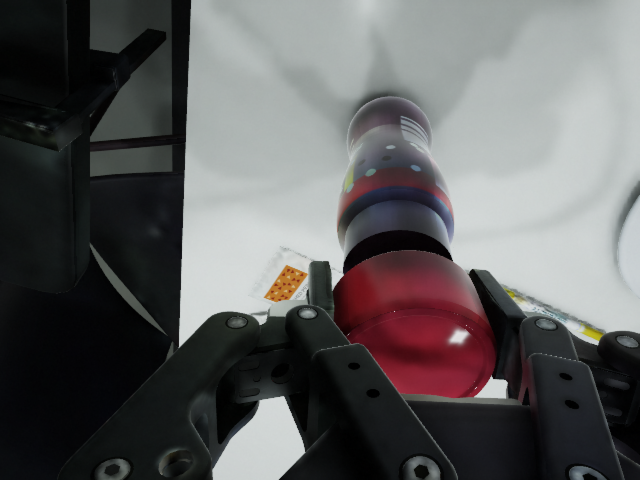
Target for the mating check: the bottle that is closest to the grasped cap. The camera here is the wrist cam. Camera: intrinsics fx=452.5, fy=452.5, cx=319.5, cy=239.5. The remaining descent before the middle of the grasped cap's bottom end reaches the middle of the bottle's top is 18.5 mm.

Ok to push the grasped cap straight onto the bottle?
Not yet. Tilt the grasped cap's back end 3.1° left and 7.9° away from the camera, pivoting on its leading end. Then push it straight on.
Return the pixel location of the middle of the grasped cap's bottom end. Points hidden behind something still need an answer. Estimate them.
x=400, y=309
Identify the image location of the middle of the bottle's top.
x=397, y=272
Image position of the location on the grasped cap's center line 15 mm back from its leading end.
x=406, y=340
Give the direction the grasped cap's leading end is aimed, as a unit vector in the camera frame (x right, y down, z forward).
[0.04, -0.54, 0.84]
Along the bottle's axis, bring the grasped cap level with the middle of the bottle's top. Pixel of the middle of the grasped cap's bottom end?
x=397, y=272
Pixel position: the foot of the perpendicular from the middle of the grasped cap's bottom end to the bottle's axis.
x=400, y=309
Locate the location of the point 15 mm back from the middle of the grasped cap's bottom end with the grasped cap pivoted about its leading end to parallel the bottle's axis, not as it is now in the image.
x=403, y=344
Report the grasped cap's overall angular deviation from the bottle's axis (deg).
8.5
